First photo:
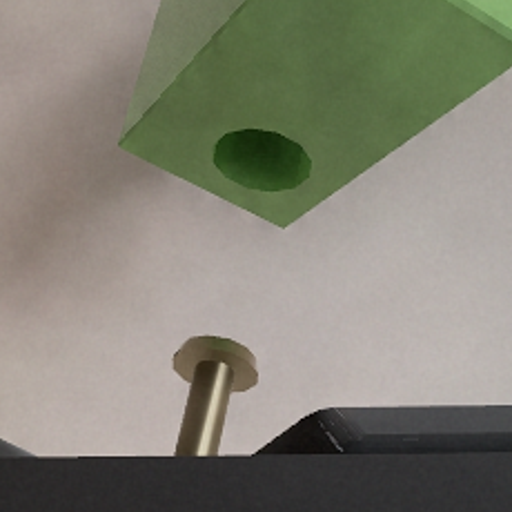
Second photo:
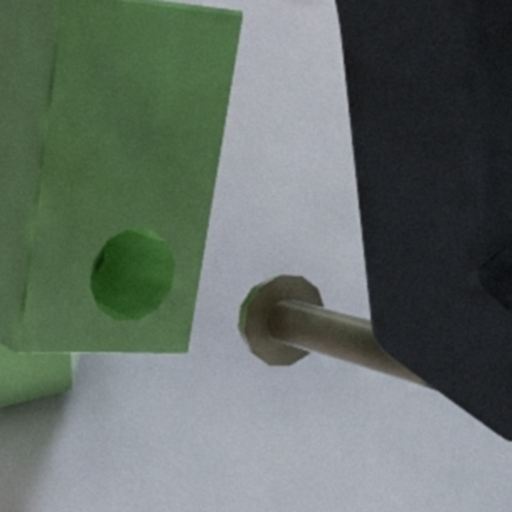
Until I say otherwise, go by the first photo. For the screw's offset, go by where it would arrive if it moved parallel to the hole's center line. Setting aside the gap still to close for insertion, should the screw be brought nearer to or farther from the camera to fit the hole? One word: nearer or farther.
farther

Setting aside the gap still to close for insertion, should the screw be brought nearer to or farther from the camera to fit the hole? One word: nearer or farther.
farther

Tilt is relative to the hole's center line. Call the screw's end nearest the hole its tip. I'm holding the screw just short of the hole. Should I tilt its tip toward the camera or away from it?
Toward the camera.

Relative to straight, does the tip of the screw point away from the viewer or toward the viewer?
away

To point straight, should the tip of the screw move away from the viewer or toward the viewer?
toward
